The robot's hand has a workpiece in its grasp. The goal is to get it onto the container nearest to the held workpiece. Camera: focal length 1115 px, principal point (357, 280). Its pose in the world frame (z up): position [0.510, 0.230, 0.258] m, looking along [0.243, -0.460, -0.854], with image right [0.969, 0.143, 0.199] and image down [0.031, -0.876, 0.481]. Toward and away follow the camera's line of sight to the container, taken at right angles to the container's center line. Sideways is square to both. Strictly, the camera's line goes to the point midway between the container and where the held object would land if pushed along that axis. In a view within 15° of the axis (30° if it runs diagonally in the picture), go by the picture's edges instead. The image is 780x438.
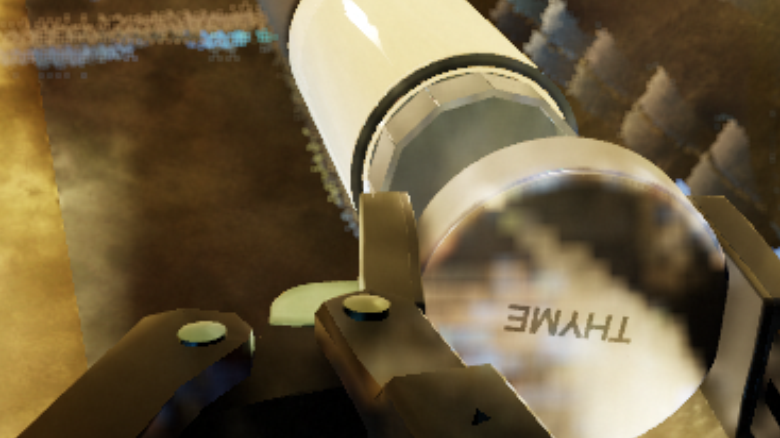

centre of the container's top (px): (483, 192)
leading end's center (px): (551, 282)
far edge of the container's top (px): (535, 264)
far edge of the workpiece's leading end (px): (624, 388)
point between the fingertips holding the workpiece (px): (533, 250)
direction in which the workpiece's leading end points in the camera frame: [-0.03, -0.43, 0.90]

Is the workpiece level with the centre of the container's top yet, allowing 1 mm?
no
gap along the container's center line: 38.4 mm
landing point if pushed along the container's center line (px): (473, 174)
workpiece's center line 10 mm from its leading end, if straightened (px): (577, 317)
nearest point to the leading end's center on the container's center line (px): (562, 302)

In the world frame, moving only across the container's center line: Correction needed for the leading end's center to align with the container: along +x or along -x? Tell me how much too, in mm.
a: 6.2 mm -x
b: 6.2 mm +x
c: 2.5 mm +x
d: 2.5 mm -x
c

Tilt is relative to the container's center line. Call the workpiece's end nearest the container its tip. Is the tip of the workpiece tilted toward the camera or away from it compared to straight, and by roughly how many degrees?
Away from the camera, 9°

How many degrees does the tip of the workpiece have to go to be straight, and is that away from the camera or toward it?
9°, toward the camera

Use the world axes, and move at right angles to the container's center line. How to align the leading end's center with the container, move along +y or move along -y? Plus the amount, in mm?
3.2 mm -y

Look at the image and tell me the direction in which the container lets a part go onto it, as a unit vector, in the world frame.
[0.00, 0.00, -1.00]

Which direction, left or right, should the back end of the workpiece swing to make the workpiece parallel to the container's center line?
right

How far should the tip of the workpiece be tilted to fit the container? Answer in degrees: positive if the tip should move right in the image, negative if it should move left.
-5°

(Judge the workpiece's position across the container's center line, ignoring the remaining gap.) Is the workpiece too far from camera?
No

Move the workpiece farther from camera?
Yes

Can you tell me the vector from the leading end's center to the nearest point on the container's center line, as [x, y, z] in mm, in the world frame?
[2.5, -3.2, 0.0]
